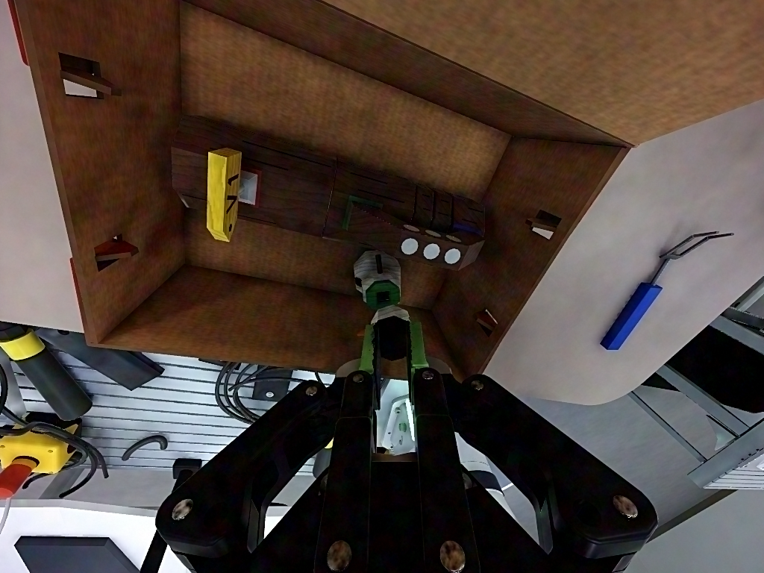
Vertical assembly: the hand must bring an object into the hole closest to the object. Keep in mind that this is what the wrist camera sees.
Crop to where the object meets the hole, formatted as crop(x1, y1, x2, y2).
crop(340, 270, 440, 370)
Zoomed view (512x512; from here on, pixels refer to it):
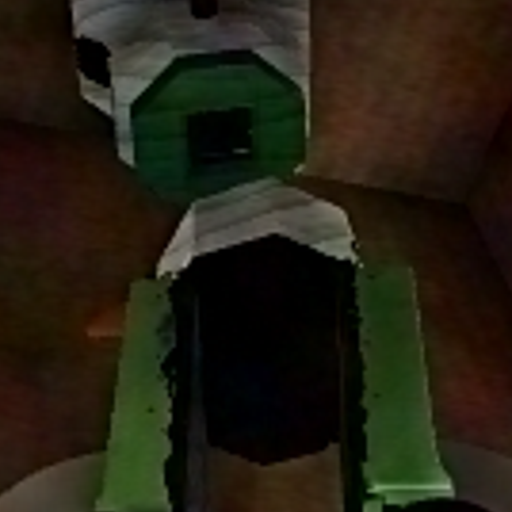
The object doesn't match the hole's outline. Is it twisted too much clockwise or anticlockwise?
anticlockwise
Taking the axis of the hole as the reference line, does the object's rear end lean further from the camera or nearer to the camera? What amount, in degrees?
6° nearer
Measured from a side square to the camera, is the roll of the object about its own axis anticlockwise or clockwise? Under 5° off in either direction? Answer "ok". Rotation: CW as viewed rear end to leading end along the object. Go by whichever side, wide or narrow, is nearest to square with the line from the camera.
anticlockwise
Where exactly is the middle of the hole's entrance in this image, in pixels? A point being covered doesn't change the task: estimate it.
[221, 141]
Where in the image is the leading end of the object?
[257, 198]
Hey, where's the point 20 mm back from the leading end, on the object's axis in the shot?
[263, 282]
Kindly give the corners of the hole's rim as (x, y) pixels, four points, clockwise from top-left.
[183, 115], [255, 107], [257, 167], [187, 175]
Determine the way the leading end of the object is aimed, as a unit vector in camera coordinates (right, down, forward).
[-0.01, -0.44, 0.90]
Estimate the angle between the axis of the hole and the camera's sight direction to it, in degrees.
34
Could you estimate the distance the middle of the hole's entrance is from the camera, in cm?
20.6 cm
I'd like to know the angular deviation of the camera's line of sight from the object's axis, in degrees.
31
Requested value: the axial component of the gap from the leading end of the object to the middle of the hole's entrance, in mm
14.6
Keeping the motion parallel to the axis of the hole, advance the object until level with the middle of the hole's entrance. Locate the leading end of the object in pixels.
[240, 140]
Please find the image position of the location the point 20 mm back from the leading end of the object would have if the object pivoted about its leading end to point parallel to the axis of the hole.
[284, 290]
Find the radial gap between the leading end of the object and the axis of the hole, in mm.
2.9
